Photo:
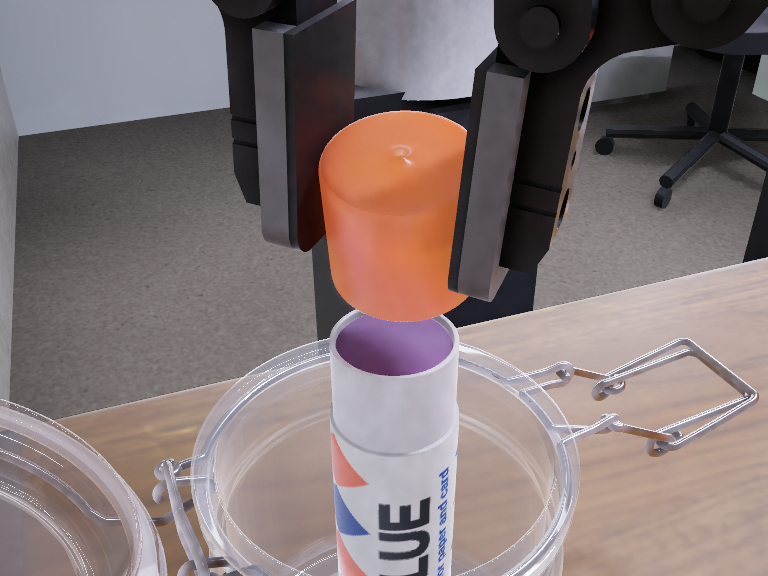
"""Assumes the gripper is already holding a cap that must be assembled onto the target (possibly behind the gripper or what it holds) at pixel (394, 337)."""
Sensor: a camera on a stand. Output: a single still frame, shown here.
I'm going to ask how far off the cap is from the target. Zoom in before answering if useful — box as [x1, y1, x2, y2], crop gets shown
[130, 60, 560, 490]
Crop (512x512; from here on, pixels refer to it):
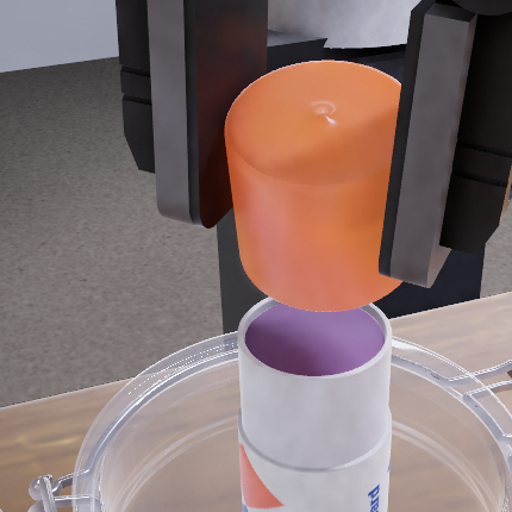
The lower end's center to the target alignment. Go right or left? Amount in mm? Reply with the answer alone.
left, 2.1 mm
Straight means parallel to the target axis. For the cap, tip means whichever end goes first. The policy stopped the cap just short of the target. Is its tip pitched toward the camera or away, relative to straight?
Its tip is pitched away from the camera.
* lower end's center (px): x=328, y=243
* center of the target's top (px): x=314, y=330
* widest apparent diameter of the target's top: 154 px
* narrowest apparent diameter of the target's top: 92 px
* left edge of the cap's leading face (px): x=239, y=245
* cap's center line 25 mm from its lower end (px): x=322, y=115
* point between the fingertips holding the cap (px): x=317, y=181
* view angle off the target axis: 53.5 deg
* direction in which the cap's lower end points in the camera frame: [0.05, 0.66, 0.75]
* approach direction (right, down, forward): [0.01, 0.84, 0.55]
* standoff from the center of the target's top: 16.6 mm
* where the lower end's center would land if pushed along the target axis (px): x=327, y=331
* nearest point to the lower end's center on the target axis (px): x=314, y=242
